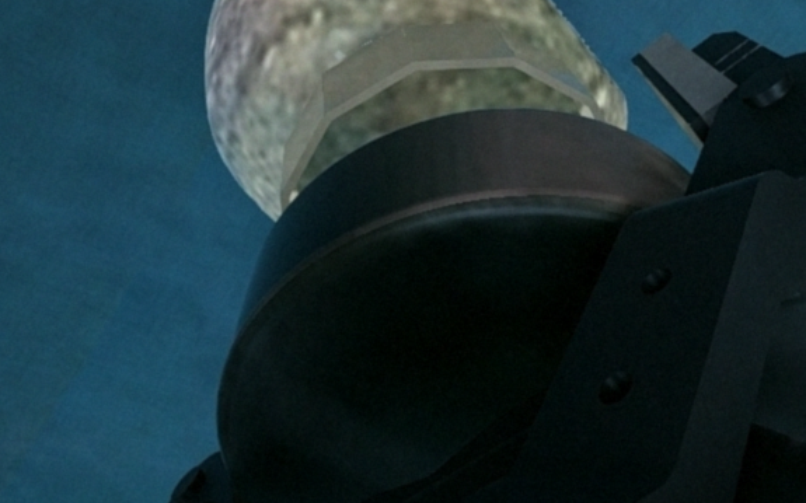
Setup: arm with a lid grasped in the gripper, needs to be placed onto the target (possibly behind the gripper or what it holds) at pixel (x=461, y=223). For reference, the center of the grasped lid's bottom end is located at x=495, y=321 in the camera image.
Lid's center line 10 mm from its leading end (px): x=503, y=376
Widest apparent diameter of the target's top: 352 px
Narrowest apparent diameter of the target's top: 289 px
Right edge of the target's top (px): x=627, y=170
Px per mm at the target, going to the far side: 4.9
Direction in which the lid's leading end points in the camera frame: [-0.06, -0.51, 0.85]
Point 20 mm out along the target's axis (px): x=485, y=300

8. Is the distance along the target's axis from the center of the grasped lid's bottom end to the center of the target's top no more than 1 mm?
No
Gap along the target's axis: 24.3 mm
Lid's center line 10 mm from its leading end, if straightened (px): x=512, y=374
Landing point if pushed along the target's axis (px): x=463, y=224

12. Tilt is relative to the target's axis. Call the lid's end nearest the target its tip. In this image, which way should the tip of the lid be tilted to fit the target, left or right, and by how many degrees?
Left, 6 degrees
